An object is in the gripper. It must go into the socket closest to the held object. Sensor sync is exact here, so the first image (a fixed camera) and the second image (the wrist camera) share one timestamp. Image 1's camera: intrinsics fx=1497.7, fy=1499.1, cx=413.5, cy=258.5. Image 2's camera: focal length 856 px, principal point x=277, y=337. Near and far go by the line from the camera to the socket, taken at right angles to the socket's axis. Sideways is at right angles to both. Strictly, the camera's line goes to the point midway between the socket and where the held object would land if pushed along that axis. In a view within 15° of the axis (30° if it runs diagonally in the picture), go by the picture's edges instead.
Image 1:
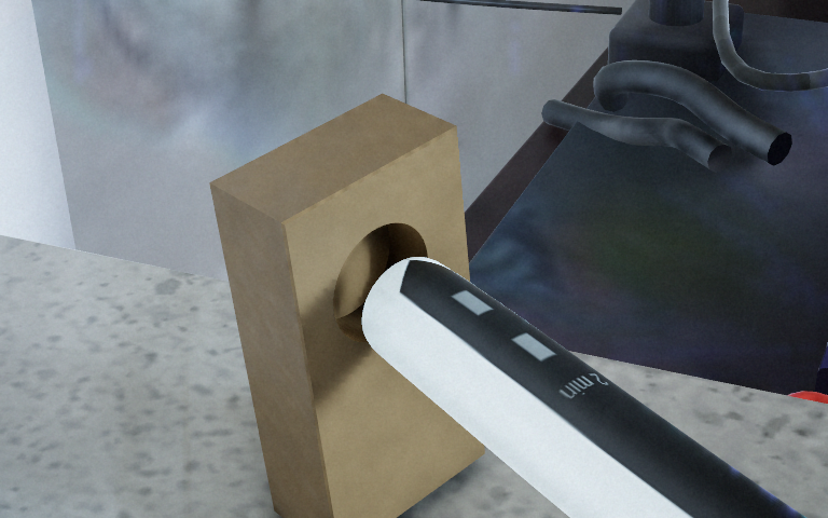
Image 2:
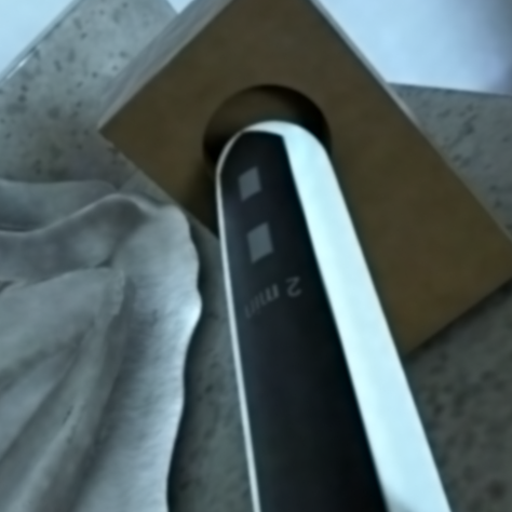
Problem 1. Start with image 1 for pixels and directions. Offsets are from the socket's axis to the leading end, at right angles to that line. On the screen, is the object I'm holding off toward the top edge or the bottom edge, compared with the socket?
bottom
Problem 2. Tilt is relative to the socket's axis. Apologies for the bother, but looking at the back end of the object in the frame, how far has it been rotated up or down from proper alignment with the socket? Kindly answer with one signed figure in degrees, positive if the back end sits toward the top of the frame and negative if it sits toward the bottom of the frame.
-5°
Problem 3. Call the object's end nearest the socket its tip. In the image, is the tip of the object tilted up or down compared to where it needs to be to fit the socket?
up
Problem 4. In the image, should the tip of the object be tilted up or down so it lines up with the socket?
down
